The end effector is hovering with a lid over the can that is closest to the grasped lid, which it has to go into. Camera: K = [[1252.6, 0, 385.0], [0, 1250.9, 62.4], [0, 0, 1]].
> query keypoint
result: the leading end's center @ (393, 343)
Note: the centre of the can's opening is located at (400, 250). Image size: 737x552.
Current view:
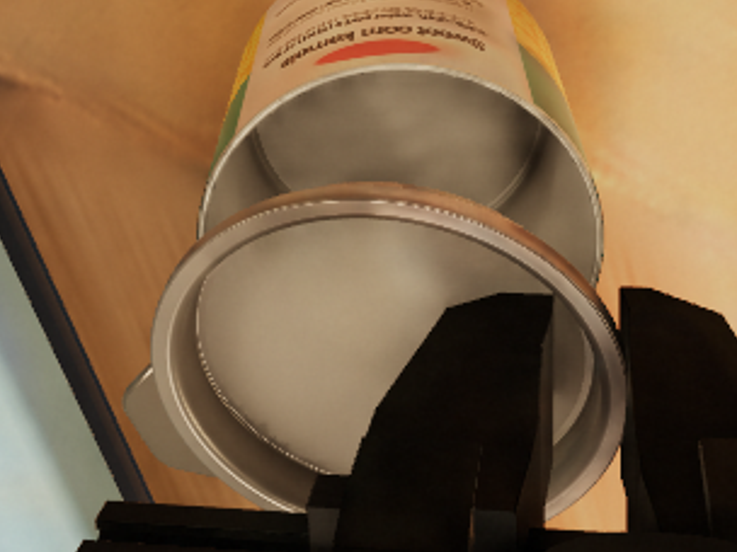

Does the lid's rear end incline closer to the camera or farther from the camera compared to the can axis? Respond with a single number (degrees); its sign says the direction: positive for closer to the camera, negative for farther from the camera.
-8.6
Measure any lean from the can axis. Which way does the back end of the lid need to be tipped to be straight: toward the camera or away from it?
The back end needs to be tipped toward the camera.
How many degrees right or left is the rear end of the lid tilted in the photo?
8.3° left.
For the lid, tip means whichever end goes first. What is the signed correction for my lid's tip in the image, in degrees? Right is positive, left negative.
-8.3°
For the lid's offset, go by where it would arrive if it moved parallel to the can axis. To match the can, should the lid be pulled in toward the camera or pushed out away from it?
Pulled in
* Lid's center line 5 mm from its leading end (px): (388, 369)
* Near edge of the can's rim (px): (398, 69)
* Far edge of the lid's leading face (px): (400, 482)
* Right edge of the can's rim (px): (597, 247)
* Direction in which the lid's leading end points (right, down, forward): [0.14, -0.51, 0.85]
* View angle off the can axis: 30.8°
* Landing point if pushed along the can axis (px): (392, 270)
